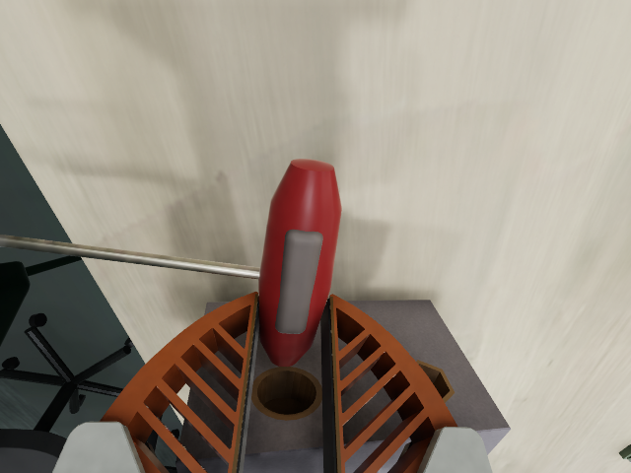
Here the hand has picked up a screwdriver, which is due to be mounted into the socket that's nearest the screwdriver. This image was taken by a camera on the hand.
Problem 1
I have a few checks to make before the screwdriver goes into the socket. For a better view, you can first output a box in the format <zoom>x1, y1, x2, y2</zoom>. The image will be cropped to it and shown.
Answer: <zoom>100, 133, 440, 473</zoom>
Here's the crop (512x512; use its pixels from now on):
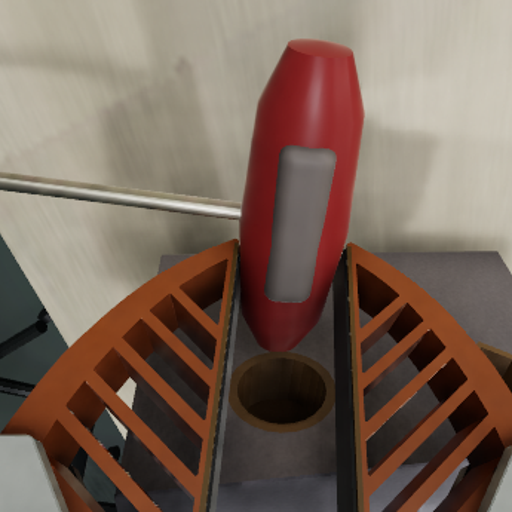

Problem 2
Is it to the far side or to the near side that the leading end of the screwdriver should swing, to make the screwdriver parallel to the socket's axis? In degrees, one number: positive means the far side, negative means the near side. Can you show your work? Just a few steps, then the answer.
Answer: Leading end at [277, 340]
50 mm back along its center line: [298, 197]
If it were straight, that would be at [294, 195]
The difference has a component of 0.7 px to the near side
At about 2.79 px/mm, that's 0.7 / 2.79 = 0.3 mm
Its back end leans asin(0.3 / 50) = 0° that way
=> 0

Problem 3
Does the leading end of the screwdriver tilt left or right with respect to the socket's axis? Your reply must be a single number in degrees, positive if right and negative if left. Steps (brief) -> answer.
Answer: Leading end at [277, 340]
50 mm back along its center line: [298, 197]
If it were straight, that would be at [294, 195]
The difference has a component of 4.4 px right
At about 4.58 px/mm, that's 4.4 / 4.58 = 1.0 mm
Its back end leans asin(1.0 / 50) = 1° that way, so its leading end points left
=> -1

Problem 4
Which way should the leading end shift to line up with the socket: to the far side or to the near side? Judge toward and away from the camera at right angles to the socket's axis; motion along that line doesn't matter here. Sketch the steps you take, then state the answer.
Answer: Leading end at [277, 340], socket at [282, 389]
Gap along the axis ≈ 11.9 mm
Pushed straight in, it lands at [274, 366]
Its miss has a component of 22.0 px to the far side
Scale that way ≈ 3.31 px/mm
Offset = 22.0 / 3.31 = 6.6 mm
=> Near side
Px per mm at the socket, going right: 3.6
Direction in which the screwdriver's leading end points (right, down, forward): [-0.15, 0.83, 0.53]
